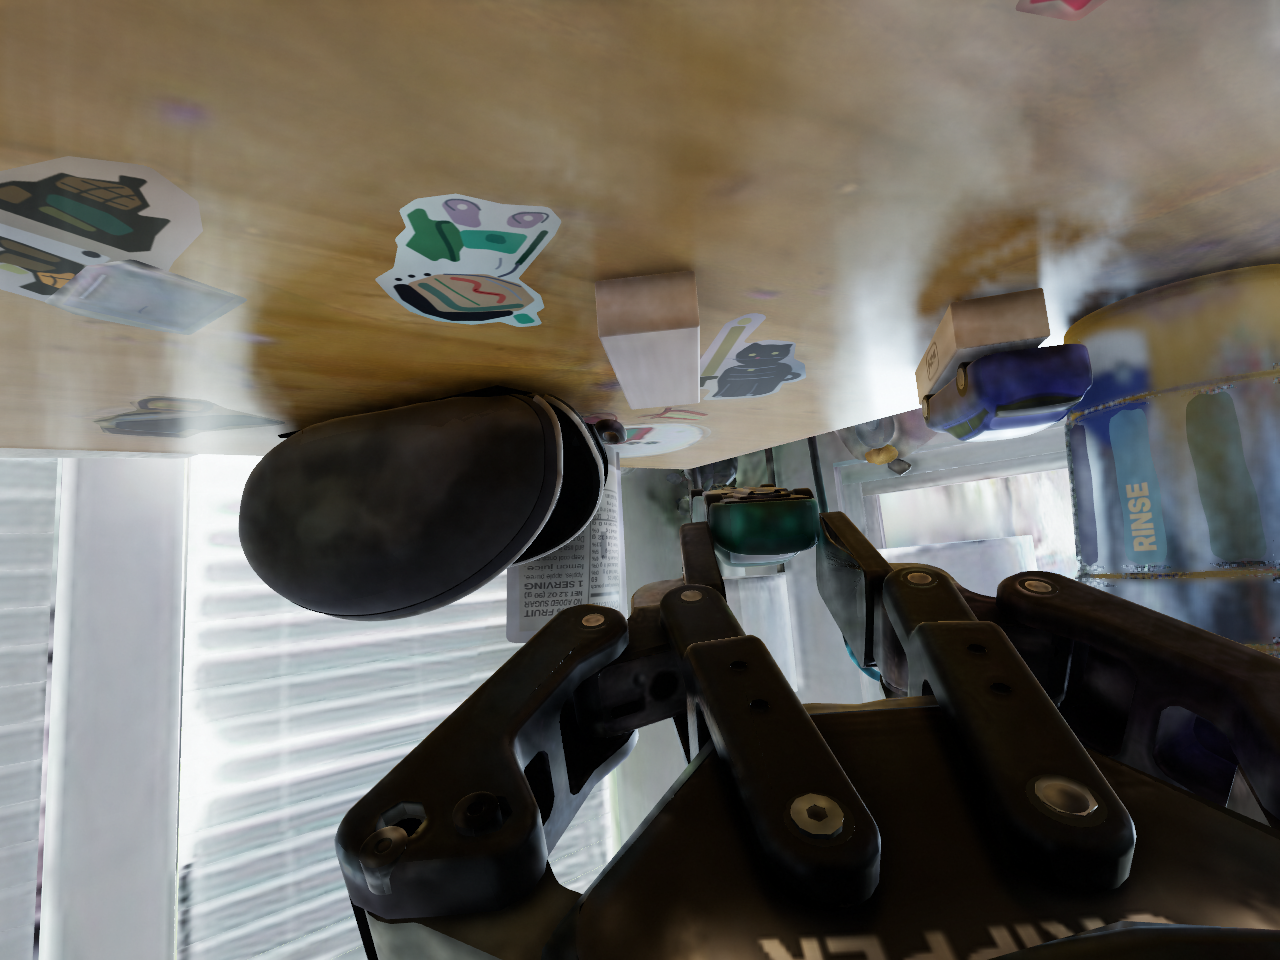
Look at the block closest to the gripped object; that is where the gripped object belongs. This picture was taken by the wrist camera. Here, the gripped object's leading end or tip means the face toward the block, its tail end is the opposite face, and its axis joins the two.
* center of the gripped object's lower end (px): (743, 487)
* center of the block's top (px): (658, 376)
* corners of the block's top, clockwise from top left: (596, 337), (701, 326), (700, 403), (629, 410)
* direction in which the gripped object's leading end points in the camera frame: [-0.07, -1.00, -0.01]
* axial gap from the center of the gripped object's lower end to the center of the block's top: 35.2 mm
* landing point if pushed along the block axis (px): (731, 367)
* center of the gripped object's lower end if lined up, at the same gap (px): (668, 494)
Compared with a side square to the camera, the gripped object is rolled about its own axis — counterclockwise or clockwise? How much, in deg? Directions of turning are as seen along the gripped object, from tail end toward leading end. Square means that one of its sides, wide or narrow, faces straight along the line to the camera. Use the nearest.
clockwise, 9.4°
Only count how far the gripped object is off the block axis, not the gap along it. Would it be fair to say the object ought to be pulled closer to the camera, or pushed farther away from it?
pushed
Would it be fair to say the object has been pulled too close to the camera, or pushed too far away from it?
pulled
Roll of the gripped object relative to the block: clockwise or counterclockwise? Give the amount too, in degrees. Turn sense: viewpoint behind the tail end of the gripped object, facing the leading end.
clockwise, 5.1°
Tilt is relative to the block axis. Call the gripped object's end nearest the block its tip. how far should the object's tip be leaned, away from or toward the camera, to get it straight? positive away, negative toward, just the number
+8.1°
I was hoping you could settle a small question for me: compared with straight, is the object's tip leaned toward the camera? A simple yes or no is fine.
Yes
